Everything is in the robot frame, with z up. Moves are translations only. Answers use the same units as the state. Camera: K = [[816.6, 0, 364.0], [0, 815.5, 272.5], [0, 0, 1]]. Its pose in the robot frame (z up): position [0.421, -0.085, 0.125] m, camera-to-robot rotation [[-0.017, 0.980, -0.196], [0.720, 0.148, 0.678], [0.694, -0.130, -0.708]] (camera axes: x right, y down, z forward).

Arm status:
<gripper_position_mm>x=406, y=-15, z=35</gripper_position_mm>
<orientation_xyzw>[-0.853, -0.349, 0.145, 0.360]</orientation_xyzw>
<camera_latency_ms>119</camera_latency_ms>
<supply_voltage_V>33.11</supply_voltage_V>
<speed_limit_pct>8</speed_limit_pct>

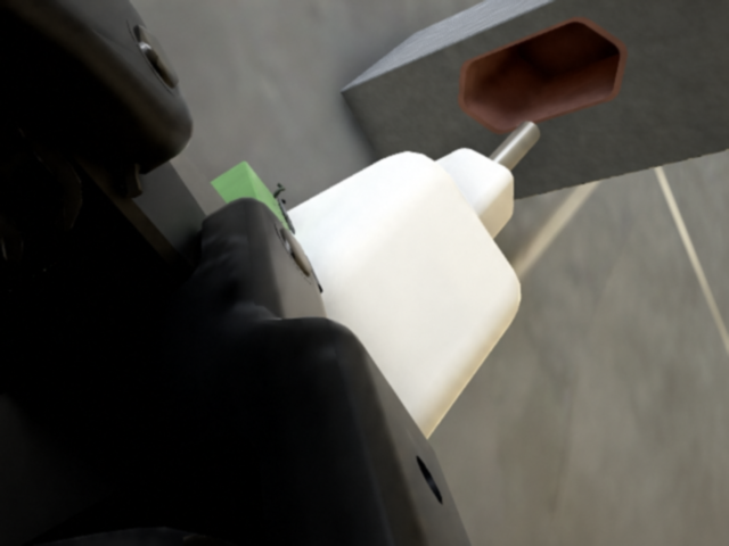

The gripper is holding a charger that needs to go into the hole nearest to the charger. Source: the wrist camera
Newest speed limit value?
8%
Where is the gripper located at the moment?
x=406, y=-15, z=35
